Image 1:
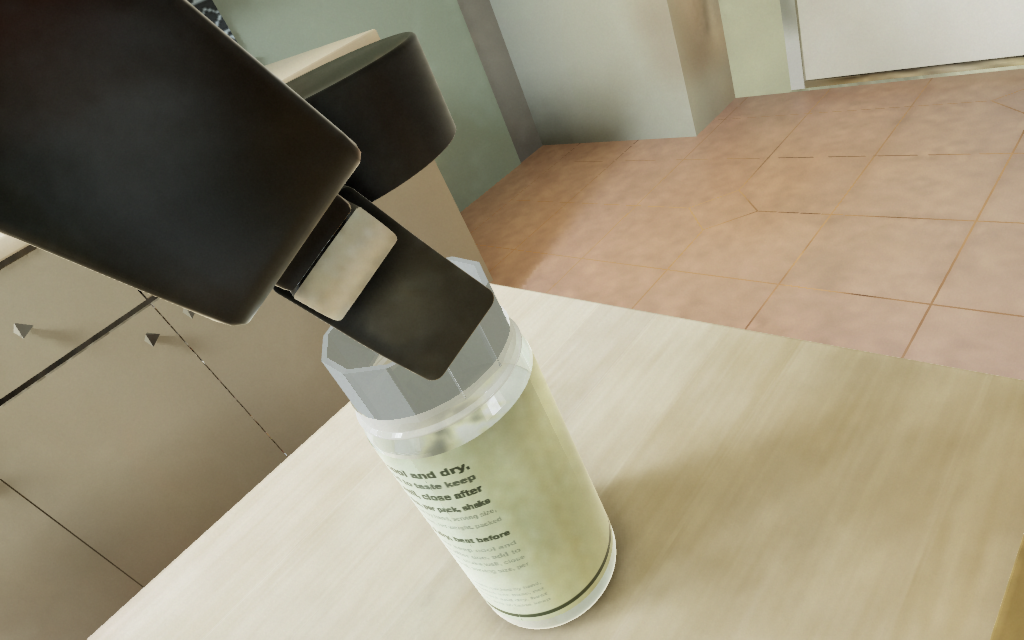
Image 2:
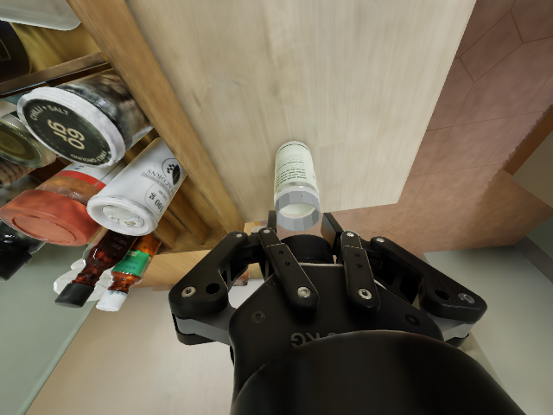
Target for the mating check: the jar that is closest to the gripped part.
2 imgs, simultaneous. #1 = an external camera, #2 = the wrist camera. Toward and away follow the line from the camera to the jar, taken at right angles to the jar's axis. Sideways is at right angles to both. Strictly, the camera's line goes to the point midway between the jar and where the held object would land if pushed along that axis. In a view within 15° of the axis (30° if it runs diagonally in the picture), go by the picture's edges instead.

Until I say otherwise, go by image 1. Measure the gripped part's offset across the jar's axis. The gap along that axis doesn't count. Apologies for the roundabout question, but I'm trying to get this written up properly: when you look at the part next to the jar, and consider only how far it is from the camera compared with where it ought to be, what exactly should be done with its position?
Move it closer to the camera

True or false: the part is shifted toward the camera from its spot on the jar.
False

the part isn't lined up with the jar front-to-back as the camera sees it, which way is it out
back, away from the camera

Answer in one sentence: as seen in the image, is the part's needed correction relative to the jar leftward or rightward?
Its needed correction is leftward.

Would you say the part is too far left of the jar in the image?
No

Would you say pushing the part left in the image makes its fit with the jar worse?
No
